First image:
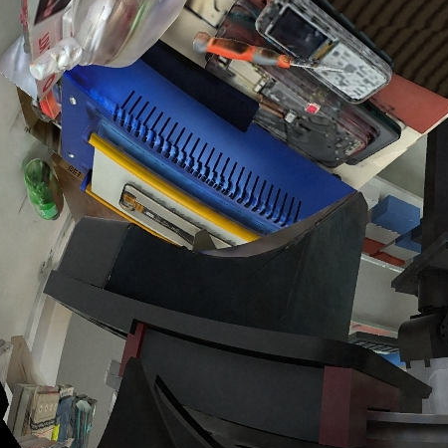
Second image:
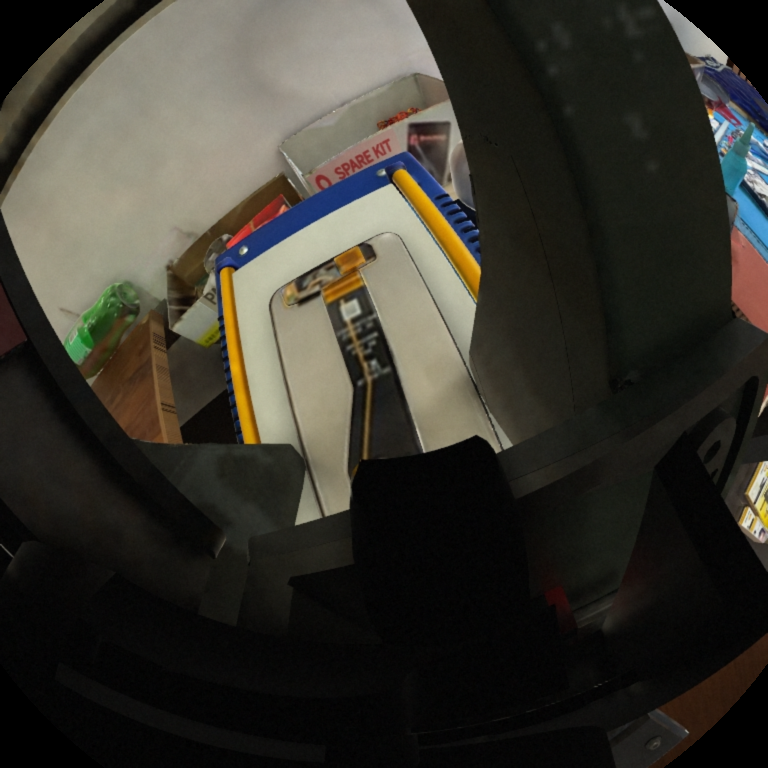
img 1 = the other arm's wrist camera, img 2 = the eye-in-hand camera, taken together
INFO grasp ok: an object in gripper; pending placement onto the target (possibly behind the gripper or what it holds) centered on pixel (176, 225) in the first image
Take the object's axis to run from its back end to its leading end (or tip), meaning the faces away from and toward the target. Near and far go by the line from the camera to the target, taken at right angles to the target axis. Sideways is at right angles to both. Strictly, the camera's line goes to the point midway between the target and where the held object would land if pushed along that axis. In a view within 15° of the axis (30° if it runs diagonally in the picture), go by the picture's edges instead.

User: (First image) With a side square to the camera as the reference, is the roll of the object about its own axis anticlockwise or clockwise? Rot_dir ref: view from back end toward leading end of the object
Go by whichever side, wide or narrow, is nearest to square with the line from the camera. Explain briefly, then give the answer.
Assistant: Across its leading end, its midline runs from x=121, y=193 to x=254, y=268
Square to the camera, that would run from x=120, y=198 to x=258, y=265
So it's rolled about 10° clockwise
Answer: Clockwise

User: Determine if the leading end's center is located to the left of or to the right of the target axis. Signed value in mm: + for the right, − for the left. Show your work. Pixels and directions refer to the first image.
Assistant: Leading end at x=188, y=234, target at x=176, y=225
Gap along the axis ≈ 3.0 mm
Pushed straight on, it lands at x=189, y=232
Its miss has a component of 14.5 px to the right
Scale that way ≈ 0.95 px/mm
Offset = 14.5 / 0.95 = 15.3 mm
Answer: 15.3

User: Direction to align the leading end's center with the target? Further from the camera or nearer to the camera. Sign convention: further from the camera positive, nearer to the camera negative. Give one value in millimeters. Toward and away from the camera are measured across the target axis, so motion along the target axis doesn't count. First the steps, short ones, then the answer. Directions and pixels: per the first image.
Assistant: The first image: leading end at x=188, y=234, target at x=176, y=225
The second image: leading end at x=380, y=412, target at x=365, y=382
Let g be the gap along the axis, d the offset away from the first image's camera, and s the offset to the right in the first image
s ≈ 15.2 mm
In the first image it looks 2.8 mm out along the axis: 0.94 g + 0.34 d - 0.01 s = 2.8
In the second image it looks 5.4 mm across the axis (down is positive): 0.94 d + 0.35 s = 5.4
Solving: g = 3.1 mm, d = 0.1 mm
Answer: -0.1

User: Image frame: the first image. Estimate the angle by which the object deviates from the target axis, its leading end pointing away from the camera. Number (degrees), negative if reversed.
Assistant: -1

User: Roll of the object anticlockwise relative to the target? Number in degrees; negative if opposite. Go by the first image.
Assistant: -1

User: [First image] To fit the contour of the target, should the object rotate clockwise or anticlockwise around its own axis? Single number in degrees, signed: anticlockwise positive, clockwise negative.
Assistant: 1
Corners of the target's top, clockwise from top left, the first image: x=93, y=143, x=285, y=258, x=242, y=277, x=88, y=189
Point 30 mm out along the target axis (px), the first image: x=167, y=251
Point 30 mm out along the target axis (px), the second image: x=335, y=357
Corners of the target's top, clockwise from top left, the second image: x=229, y=271, x=397, y=177, x=605, y=568, x=330, y=655
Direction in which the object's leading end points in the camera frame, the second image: [0.29, 0.26, 0.92]
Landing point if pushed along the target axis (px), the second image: x=382, y=414

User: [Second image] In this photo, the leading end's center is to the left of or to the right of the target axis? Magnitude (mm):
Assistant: Right, 7.2 mm

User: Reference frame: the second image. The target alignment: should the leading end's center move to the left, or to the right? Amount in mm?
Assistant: Left, 7.2 mm
